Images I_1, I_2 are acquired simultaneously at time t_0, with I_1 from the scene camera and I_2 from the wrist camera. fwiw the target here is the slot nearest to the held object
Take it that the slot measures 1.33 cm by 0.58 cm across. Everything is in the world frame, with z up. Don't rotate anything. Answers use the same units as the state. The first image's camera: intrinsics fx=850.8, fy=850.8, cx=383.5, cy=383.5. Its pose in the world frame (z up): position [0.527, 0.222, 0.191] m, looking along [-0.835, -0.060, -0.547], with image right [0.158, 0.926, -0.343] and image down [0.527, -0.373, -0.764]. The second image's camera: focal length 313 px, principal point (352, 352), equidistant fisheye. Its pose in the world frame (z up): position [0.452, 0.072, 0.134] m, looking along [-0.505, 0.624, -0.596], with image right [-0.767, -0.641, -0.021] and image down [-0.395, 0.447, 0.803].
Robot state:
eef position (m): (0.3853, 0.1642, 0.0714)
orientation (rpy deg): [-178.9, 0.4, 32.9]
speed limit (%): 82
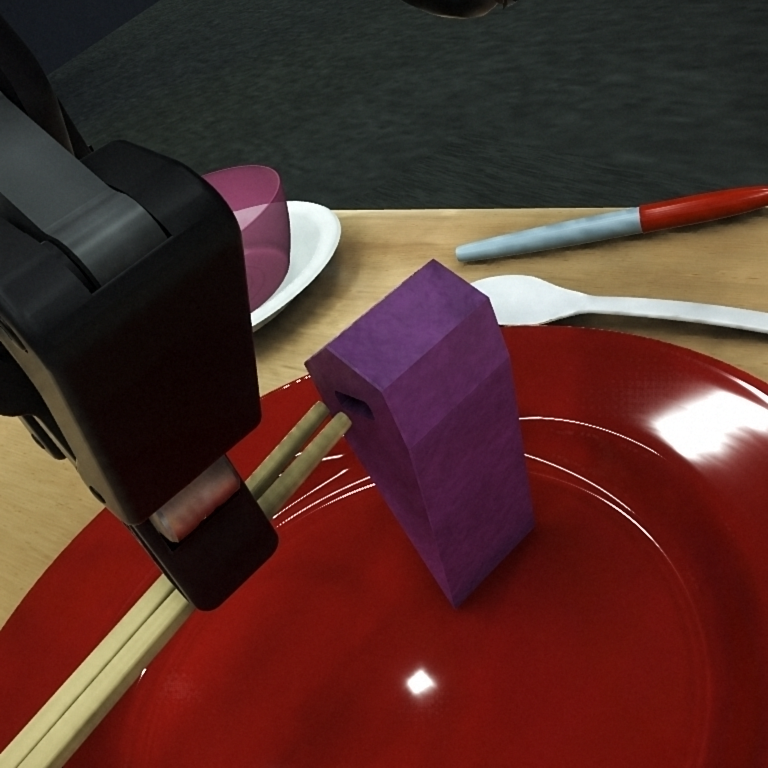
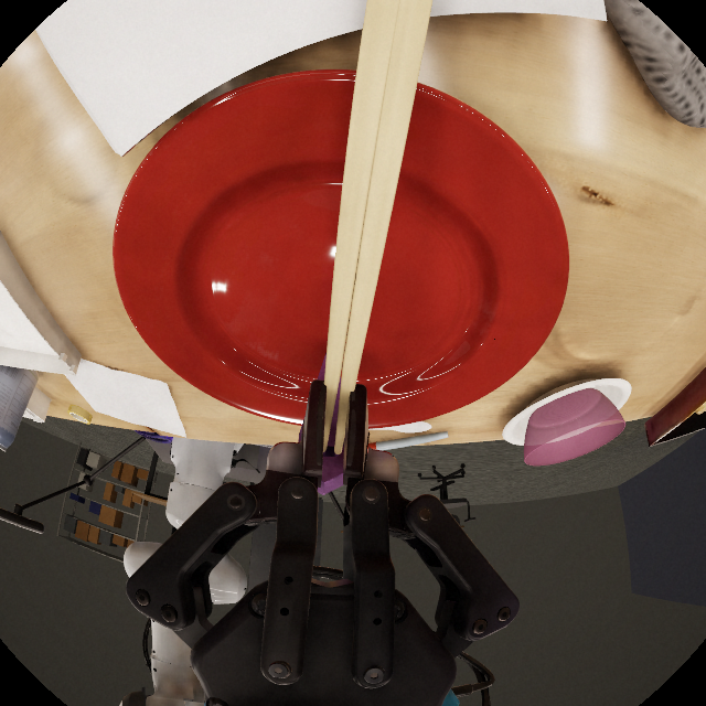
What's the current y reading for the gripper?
0.1642 m
